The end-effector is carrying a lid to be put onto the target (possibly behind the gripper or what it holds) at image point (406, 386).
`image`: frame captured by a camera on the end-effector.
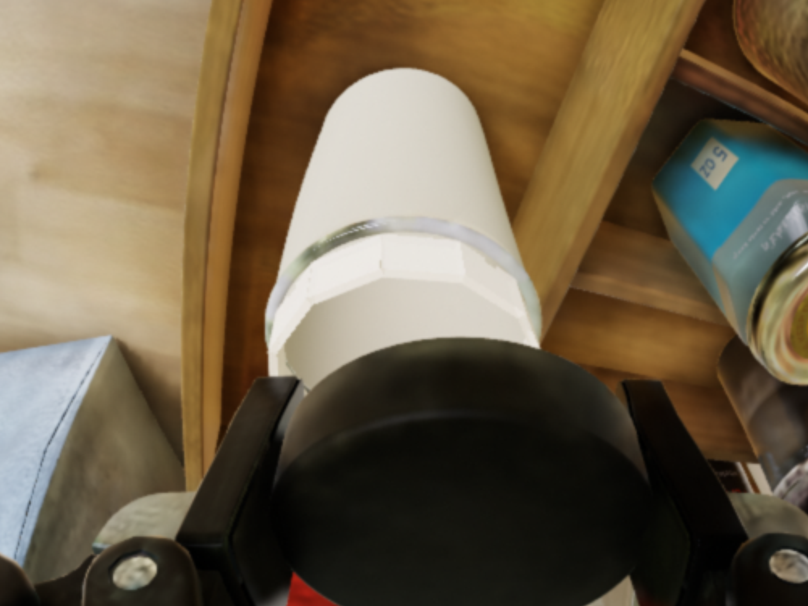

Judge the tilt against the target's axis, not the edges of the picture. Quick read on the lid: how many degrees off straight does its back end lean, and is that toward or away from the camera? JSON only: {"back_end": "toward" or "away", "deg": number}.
{"back_end": "toward", "deg": 3.1}
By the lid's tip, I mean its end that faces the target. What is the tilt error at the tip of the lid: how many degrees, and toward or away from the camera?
3.1° away from the camera
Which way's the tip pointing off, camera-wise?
Away from the camera.
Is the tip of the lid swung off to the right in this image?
Yes.
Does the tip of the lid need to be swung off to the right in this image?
No.
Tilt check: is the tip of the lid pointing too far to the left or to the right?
right
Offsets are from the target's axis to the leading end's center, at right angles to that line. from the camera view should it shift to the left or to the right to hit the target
to the left
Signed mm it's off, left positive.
-6.8 mm
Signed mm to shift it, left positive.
6.8 mm
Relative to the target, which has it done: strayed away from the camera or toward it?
away
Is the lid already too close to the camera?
No
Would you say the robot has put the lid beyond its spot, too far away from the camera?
Yes
